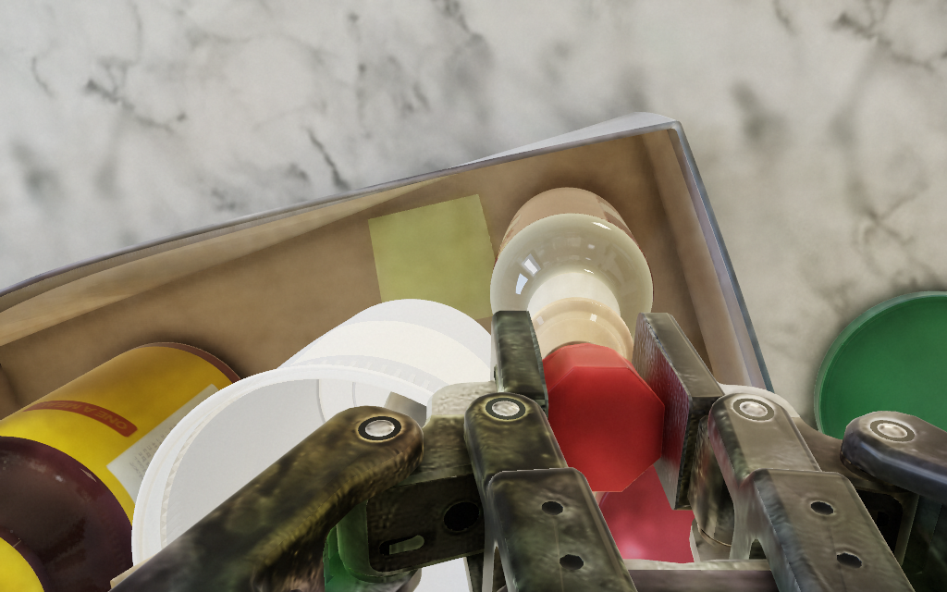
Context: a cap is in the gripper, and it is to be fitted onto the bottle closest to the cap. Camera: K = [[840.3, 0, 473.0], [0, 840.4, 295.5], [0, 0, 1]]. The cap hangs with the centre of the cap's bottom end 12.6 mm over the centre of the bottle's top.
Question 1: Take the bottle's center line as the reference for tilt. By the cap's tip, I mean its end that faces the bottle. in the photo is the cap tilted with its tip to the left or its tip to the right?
left
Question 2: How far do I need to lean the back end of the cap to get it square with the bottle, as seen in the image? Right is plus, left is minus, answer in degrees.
-8°
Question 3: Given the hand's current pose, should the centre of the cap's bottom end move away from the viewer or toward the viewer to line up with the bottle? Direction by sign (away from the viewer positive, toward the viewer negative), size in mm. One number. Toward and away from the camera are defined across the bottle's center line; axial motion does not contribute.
-0.2
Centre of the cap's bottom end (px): (583, 403)
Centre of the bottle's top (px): (578, 382)
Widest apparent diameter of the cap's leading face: 124 px
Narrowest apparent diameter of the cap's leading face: 117 px
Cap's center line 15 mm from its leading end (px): (598, 431)
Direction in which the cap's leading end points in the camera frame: [-0.04, -0.20, 0.98]
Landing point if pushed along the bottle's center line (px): (581, 382)
